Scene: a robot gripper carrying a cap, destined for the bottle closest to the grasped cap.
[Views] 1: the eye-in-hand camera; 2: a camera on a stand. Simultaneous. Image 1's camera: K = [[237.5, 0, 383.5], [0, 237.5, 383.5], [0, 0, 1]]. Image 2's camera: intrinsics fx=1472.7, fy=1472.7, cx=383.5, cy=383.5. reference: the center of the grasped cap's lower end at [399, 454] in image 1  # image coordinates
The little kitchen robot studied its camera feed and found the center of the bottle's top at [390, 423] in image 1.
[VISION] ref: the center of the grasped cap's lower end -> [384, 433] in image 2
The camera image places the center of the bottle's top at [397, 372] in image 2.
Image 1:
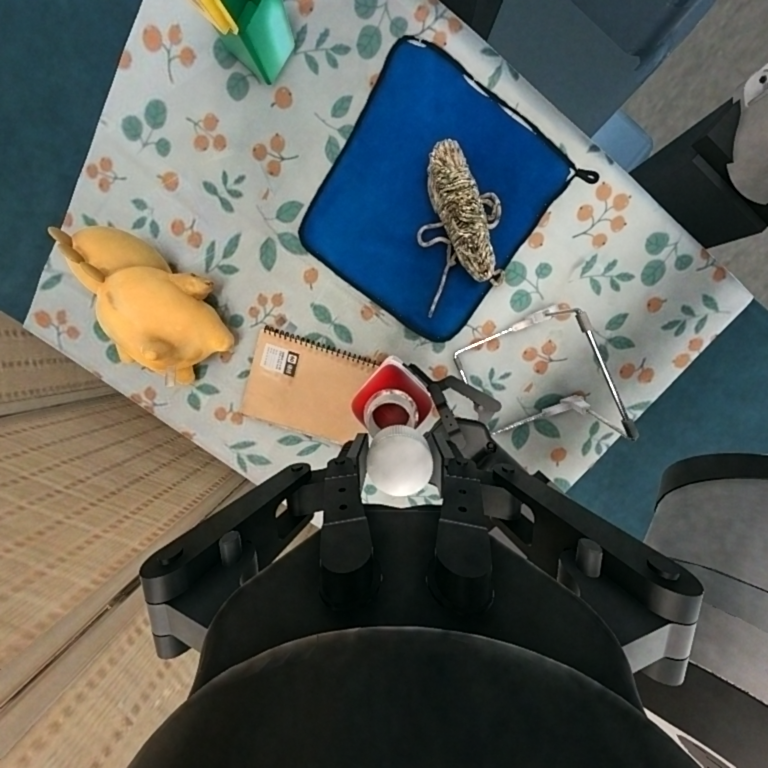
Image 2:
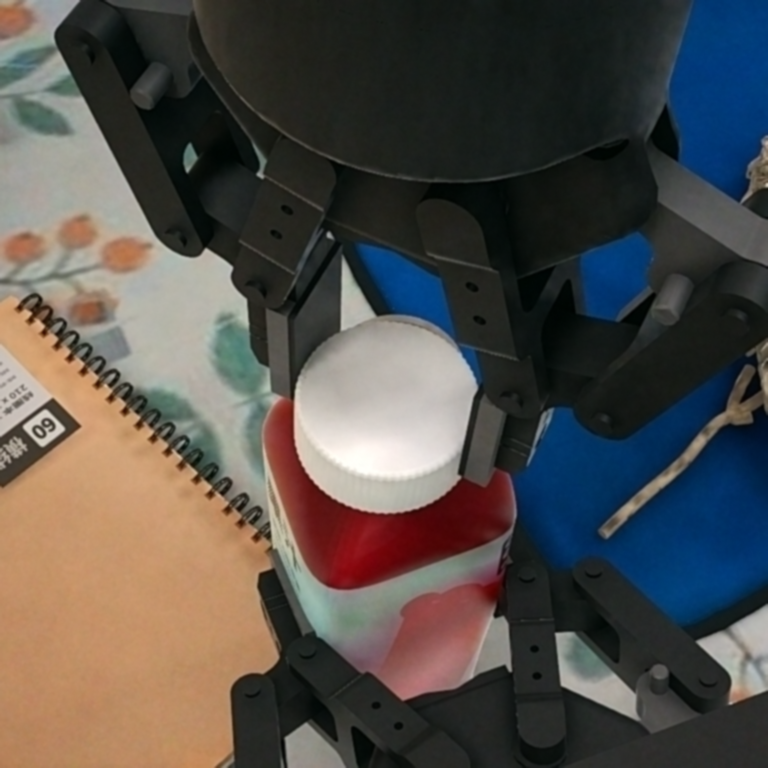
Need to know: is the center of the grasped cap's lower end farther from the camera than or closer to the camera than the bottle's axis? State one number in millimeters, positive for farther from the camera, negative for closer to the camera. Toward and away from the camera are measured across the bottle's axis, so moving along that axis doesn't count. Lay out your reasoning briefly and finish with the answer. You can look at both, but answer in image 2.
Image 2: leading end at [384, 433], bottle at [397, 372]
Image 1: leading end at [399, 454], bottle at [390, 423]
Let g be the gap along the axis, d the offset away from image 2's camera, and s the offset to the right in image 2
s ≈ -1.7 mm
In image 2 it looks -14.1 mm out along the axis: 0.51 g + 0.86 d = -14.1
In image 1 it looks 19.8 mm out along the axis: 0.33 g - 0.85 d - 0.41 s = 19.8
Solving: g = 6.2 mm, d = -20.1 mm
Answer: -20.1

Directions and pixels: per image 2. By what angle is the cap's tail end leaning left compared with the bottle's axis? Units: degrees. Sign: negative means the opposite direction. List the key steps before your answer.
Leading end at [384, 433]
10 mm back along its center line: [386, 411]
If it were straight, that would be at [386, 411]
The difference has a component of 0.1 px right
At about 4.53 px/mm, that's 0.1 / 4.53 = 0.0 mm
Its tail end leans asin(0.0 / 10) = 0° that way
Answer: 0
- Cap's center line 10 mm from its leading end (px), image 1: [399, 461]
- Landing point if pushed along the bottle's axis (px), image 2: [383, 446]
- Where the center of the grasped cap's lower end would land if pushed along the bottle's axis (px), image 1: [398, 450]
